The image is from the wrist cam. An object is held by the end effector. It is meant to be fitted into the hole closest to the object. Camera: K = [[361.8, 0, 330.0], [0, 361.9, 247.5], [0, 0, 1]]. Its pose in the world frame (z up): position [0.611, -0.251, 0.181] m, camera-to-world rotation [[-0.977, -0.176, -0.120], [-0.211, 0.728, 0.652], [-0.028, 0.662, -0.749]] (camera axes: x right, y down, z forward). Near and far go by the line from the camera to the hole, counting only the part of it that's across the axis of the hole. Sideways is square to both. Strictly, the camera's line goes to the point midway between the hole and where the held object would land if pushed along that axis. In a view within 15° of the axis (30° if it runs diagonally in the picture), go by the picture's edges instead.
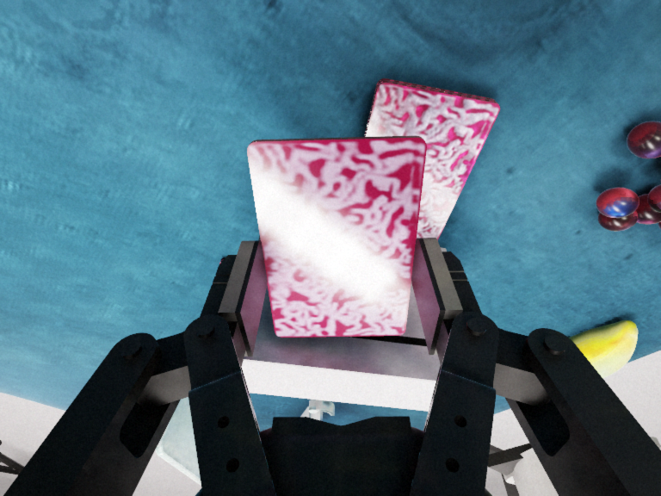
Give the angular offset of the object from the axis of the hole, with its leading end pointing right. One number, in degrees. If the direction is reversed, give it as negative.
+13.6
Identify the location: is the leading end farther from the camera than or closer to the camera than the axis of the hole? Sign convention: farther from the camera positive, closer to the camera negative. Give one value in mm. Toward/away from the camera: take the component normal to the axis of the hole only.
-14.8
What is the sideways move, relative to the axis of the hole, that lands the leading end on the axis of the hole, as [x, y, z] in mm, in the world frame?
[-23.2, -1.1, -7.4]
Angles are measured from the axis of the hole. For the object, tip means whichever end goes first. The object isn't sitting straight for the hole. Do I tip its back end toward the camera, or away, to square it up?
Toward
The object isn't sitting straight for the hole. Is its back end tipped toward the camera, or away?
Away
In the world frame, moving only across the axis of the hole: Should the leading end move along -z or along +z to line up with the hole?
-z
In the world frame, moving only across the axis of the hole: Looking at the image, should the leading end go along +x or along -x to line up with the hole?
-x
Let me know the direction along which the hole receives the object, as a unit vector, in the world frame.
[-0.05, 1.00, 0.00]
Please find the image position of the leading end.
(340, 334)
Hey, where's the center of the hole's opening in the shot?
(383, 337)
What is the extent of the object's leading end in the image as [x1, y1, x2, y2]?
[277, 331, 403, 337]
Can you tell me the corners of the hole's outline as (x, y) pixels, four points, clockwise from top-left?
(323, 327), (441, 341), (443, 347), (323, 333)
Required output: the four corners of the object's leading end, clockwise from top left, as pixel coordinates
(277, 333), (402, 331), (403, 335), (277, 337)
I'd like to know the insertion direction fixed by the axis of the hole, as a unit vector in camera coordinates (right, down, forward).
[-0.16, 0.74, 0.66]
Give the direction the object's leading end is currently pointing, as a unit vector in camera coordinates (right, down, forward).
[0.03, 0.84, 0.54]
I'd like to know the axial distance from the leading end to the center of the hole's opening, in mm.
8.4
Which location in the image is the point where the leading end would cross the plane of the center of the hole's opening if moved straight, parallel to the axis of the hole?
(336, 345)
